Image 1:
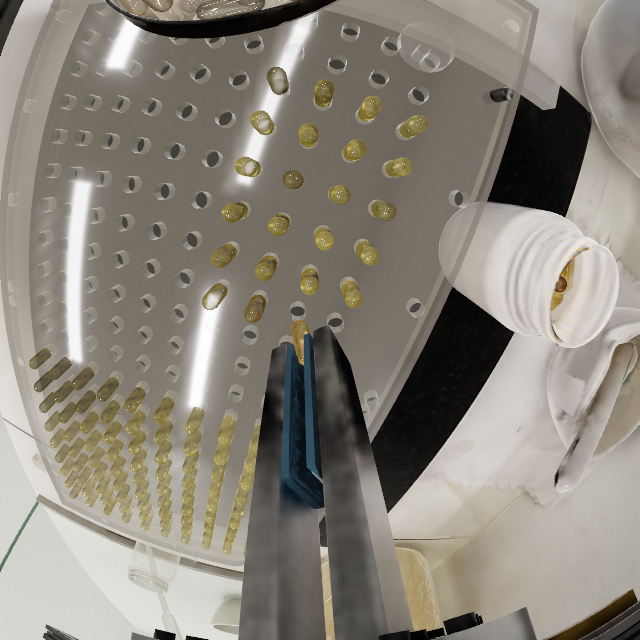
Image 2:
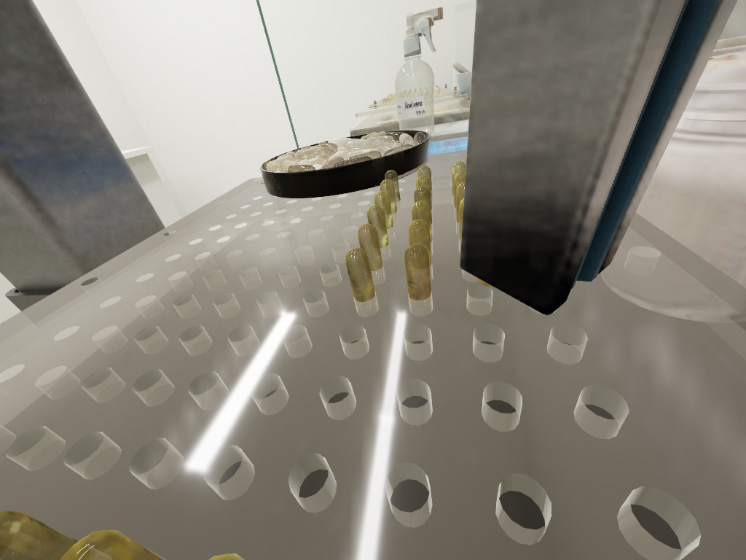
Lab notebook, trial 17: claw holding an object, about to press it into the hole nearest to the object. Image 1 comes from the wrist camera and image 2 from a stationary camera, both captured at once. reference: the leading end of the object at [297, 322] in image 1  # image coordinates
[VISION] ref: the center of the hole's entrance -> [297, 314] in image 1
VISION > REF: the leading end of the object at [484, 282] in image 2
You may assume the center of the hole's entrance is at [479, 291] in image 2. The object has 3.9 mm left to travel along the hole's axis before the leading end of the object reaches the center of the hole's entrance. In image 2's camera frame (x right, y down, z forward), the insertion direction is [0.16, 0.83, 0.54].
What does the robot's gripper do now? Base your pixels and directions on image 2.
Swing the object's back end 19.1 degrees left and 14.2 degrees away from the camera, pivoting on its leading end. Shift the object 1.0 mm left and 1.4 mm away from the camera. Then guide it straight in.
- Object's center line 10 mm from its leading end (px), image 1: [302, 342]
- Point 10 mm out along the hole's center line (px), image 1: [296, 325]
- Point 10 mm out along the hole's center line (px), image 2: [481, 257]
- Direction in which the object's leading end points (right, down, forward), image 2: [-0.09, 0.61, 0.79]
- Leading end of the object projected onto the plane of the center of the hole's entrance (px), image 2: [484, 294]
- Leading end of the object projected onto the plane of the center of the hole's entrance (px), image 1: [298, 318]
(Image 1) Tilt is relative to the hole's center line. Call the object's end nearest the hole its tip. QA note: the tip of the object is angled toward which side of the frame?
Left
